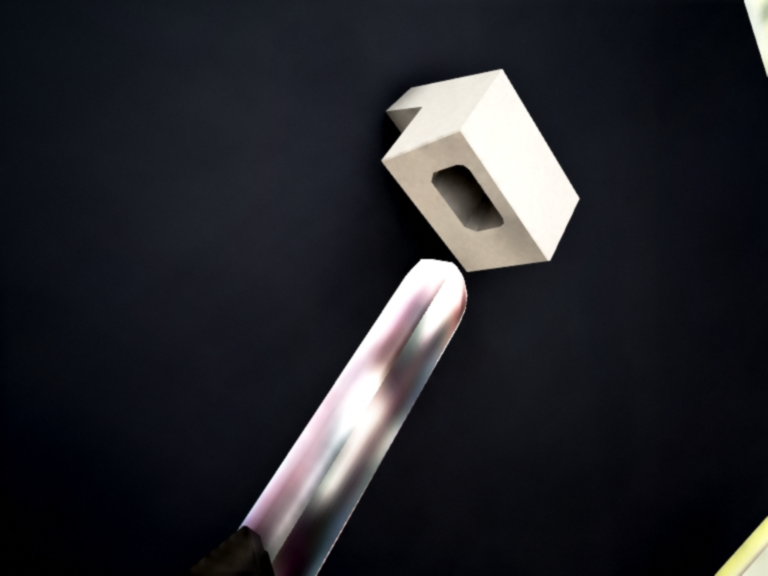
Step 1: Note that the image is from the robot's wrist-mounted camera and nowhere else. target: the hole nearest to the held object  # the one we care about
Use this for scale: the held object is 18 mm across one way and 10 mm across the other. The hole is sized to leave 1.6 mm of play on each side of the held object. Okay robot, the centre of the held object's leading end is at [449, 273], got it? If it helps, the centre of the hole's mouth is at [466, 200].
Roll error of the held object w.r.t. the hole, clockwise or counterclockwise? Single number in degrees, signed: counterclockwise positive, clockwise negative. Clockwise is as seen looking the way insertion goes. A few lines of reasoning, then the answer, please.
Across its leading end, its midline runs from [432, 270] to [466, 277]
Matched to the hole, that would run from [435, 275] to [463, 272]
So it's rolled about 20° clockwise
=> -20
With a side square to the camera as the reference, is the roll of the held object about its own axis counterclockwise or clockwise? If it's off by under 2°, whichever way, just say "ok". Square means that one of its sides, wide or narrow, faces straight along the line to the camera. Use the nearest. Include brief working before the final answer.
Across its leading end, its midline runs from [432, 270] to [466, 277]
Square to the camera, that would run from [432, 263] to [465, 283]
So it's rolled about 35° counterclockwise
=> Counterclockwise
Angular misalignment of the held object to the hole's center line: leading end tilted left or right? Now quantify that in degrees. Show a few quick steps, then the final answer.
Leading end at [449, 273]
50 mm back along its center line: [338, 455]
If it were straight, that would be at [341, 456]
The difference has a component of 4.1 px left
At about 5.08 px/mm, that's 4.1 / 5.08 = 0.8 mm
Its back end leans asin(0.8 / 50) = 1° that way, so its leading end points right
=> Right, 1°
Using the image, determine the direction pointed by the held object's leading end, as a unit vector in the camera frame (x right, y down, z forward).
[0.50, -0.73, 0.47]
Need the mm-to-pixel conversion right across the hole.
3.8
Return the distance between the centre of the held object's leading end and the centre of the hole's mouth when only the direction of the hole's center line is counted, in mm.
22.8 mm
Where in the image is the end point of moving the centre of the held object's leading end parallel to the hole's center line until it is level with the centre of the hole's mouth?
[486, 210]
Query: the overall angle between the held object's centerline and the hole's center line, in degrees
1°
